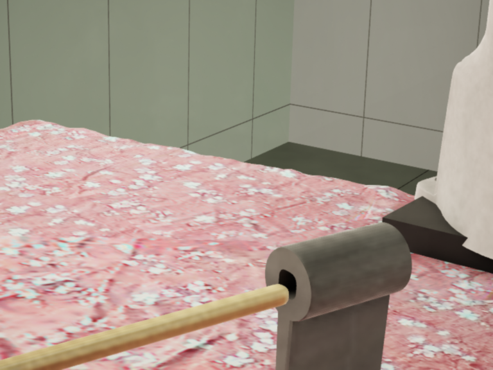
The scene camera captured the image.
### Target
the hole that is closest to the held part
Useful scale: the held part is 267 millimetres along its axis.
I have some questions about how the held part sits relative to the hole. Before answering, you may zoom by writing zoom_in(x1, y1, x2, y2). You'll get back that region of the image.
zoom_in(200, 210, 360, 370)
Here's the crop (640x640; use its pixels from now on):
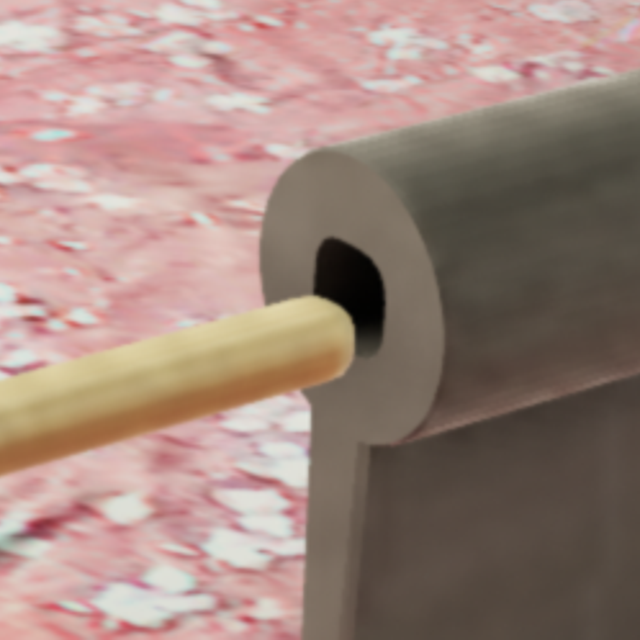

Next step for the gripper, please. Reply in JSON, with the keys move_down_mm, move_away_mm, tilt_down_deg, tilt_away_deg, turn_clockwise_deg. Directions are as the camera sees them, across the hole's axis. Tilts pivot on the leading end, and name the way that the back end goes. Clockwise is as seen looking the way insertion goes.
{"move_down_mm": -2.6, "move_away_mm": 9.6, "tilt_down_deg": 0, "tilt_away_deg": 0, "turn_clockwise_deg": 0}

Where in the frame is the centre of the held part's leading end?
x=342, y=331

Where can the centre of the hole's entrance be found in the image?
x=349, y=297

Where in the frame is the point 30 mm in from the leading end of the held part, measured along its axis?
x=52, y=412

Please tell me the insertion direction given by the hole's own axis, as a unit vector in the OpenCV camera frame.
[0.81, -0.16, 0.56]

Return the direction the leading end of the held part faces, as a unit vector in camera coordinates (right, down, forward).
[0.81, -0.17, 0.56]

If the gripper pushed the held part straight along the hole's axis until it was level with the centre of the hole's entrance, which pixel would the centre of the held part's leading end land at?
x=418, y=310

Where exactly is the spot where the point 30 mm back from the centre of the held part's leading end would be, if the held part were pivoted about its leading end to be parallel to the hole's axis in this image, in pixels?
x=53, y=411

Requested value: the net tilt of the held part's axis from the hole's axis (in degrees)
0°
